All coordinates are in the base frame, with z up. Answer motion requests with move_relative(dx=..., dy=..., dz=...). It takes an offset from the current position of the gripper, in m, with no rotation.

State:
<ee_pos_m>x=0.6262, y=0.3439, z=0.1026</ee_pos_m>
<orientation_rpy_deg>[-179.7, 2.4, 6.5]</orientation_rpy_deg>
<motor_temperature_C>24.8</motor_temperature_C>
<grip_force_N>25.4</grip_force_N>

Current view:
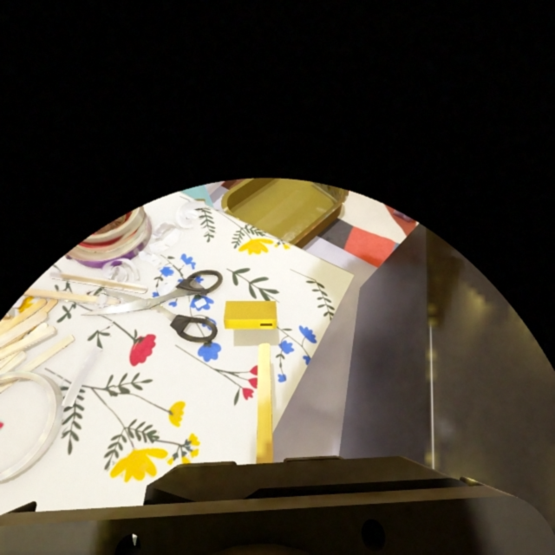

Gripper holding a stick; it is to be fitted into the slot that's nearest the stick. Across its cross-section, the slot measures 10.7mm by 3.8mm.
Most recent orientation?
[-179.7, 2.4, 6.5]
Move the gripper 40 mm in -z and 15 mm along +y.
move_relative(dx=0.0000, dy=0.0150, dz=-0.0400)
